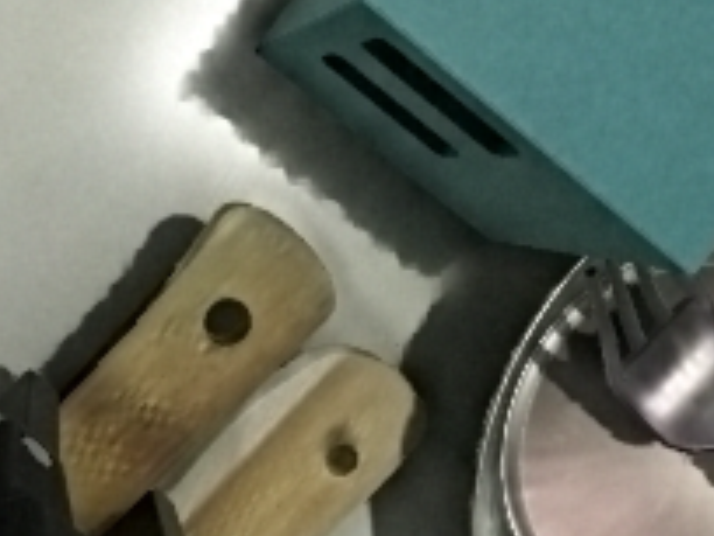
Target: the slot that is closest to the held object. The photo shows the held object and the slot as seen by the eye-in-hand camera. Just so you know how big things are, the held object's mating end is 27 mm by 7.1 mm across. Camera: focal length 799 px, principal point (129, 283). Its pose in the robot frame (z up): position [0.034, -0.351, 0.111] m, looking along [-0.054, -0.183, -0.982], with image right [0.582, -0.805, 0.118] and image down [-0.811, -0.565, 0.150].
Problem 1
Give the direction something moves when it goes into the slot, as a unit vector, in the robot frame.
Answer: [1.00, 0.00, 0.00]
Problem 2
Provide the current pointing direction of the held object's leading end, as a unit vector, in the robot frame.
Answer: [0.99, -0.13, 0.05]
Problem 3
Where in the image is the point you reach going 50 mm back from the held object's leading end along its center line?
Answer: (100, 440)
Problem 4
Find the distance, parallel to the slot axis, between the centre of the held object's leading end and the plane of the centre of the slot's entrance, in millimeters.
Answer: 26 mm
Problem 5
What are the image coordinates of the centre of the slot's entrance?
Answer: (390, 107)
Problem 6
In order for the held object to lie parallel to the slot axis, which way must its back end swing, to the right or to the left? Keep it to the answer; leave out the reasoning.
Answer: right
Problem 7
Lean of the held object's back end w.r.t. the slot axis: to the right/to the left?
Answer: left
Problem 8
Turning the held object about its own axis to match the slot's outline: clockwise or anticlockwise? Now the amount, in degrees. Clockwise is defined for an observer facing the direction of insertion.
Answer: 0 degrees
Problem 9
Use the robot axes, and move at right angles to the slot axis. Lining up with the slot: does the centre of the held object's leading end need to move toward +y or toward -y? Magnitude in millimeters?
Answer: +y, 1 mm
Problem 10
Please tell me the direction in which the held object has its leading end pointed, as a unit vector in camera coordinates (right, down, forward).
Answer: [0.69, -0.72, -0.08]
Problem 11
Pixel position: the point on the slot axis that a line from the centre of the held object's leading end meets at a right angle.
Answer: (298, 233)
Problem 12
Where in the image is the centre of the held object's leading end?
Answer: (299, 236)
